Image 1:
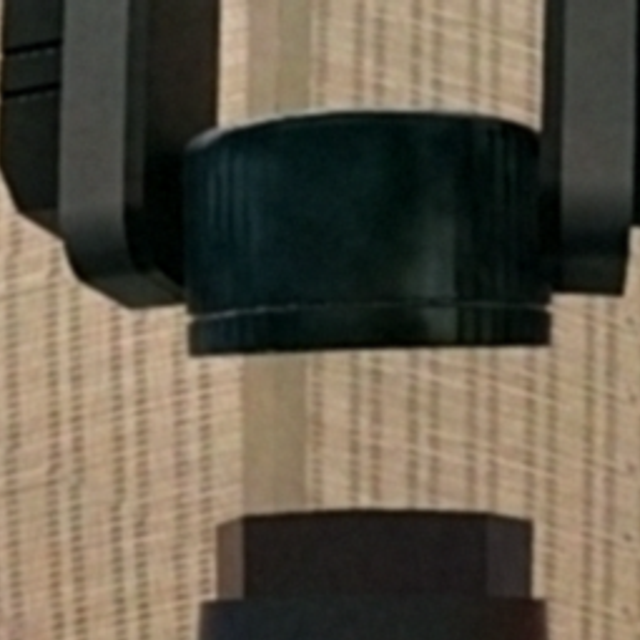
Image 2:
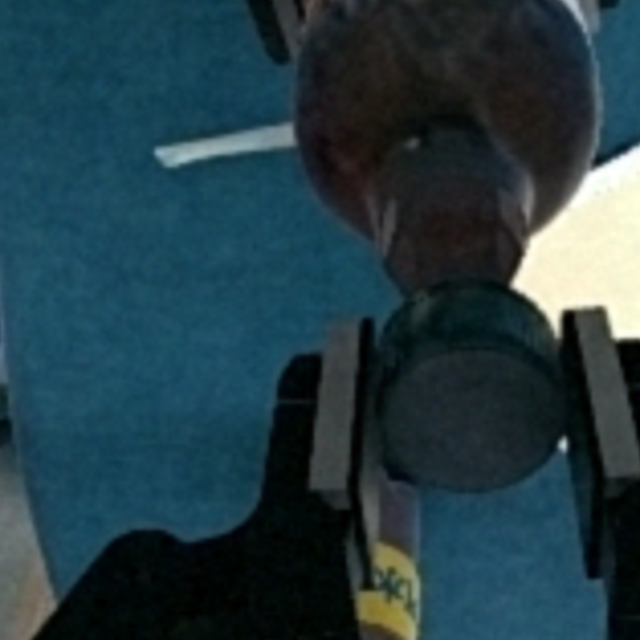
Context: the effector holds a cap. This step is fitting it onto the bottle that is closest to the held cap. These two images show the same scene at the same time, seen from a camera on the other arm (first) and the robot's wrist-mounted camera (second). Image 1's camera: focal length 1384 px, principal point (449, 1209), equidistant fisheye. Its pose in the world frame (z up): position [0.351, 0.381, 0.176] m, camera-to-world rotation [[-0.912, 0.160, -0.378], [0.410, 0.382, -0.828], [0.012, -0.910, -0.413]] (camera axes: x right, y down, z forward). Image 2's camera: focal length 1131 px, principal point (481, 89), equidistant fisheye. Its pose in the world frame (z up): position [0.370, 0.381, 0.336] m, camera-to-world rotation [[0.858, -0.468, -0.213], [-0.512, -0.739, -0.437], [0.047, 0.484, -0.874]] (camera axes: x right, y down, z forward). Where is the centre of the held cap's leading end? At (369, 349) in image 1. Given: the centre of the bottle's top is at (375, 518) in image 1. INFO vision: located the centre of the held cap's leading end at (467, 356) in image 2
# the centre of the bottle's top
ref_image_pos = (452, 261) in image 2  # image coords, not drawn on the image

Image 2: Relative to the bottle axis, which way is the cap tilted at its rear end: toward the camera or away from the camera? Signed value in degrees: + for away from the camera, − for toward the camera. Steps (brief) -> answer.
Leading end at (467, 356)
10 mm back along its center line: (470, 390)
If it were straight, that would be at (470, 399)
The difference has a component of 8.1 px toward the camera
At about 4.51 px/mm, that's 8.1 / 4.51 = 1.8 mm
Its rear end leans asin(1.8 / 10) = 10° that way, so its leading end points away from the camera
So: -10
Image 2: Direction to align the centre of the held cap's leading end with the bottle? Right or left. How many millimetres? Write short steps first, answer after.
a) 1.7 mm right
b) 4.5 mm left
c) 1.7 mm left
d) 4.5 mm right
Leading end at (467, 356), bottle at (452, 261)
Gap along the axis ≈ 15.3 mm
Pushed straight on, it lands at (464, 297)
Its miss has a component of 10.0 px right
Scale that way ≈ 5.81 px/mm
Offset = 10.0 / 5.81 = 1.7 mm
So: c
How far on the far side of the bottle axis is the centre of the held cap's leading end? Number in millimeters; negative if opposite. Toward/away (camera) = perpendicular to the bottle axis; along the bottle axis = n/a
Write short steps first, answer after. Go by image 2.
Image 2: leading end at (467, 356), bottle at (452, 261)
Image 1: leading end at (369, 349), bottle at (375, 518)
Let g be the gap along the axis, d the offset away from image 2's camera, and s the offset to the right in image 2
s ≈ 1.7 mm
In image 2 it looks 15.8 mm out along the axis: 0.61 g + 0.79 d - 0.01 s = 15.8
In image 1 it looks 14.7 mm out along the axis: 1.0 g - 0.07 d - 0.01 s = 14.7
Solving: g = 15.3 mm, d = 8.2 mm
So: 8.2
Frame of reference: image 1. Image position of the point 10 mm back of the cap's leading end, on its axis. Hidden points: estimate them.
(367, 235)
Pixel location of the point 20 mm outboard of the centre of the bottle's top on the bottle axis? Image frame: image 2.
(456, 339)
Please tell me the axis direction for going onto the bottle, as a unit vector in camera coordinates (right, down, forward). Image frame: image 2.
[-0.05, -0.48, 0.87]
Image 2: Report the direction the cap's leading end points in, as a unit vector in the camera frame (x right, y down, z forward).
[-0.05, -0.32, 0.95]
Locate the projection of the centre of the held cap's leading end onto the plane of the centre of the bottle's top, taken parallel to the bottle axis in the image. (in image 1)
(368, 525)
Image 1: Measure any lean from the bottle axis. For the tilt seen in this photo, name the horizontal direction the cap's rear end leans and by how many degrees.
Left, 2°
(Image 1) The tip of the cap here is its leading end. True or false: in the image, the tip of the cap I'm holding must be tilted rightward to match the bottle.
False
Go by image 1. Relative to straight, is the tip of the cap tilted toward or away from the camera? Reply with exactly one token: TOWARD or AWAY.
AWAY
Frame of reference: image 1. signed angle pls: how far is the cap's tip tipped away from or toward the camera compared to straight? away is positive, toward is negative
+10°
